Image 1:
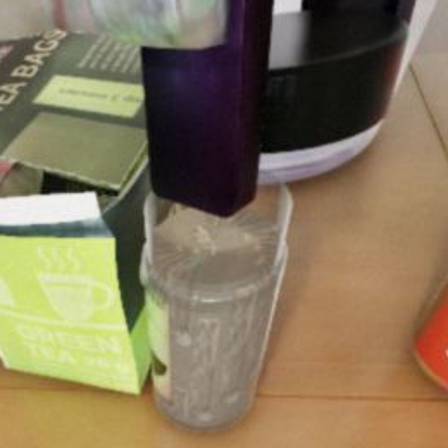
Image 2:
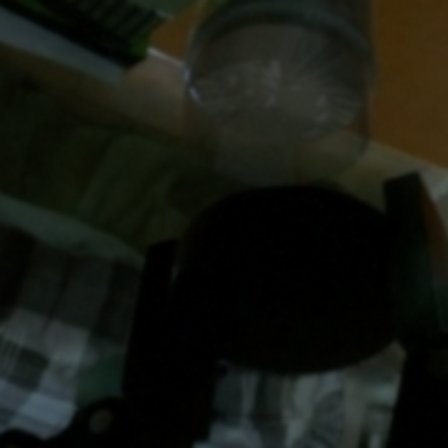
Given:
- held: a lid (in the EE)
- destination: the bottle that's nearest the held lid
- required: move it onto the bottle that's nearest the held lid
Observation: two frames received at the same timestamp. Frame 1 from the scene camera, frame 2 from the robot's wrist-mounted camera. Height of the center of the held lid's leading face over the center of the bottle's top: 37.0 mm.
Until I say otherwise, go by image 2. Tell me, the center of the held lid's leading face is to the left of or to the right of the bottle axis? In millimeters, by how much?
right, 6 mm

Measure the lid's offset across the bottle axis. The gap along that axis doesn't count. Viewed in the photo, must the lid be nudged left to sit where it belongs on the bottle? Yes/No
Yes

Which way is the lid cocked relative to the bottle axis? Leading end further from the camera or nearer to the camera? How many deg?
further, 8°

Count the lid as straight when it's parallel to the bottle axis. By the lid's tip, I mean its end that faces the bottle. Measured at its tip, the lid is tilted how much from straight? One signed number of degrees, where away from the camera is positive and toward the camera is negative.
+8°

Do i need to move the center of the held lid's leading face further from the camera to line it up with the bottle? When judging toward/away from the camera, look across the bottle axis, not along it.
no
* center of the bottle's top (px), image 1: (213, 240)
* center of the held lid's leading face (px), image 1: (271, 112)
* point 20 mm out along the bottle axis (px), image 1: (218, 173)
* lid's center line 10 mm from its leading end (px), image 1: (277, 52)
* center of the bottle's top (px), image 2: (279, 89)
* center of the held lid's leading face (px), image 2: (292, 265)
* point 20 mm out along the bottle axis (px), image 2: (271, 160)
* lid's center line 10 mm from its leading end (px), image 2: (291, 306)
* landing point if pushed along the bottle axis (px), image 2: (302, 125)
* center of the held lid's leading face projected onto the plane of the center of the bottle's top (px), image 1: (249, 257)

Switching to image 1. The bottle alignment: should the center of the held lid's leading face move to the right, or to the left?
left

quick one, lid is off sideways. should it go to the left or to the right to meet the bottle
to the left
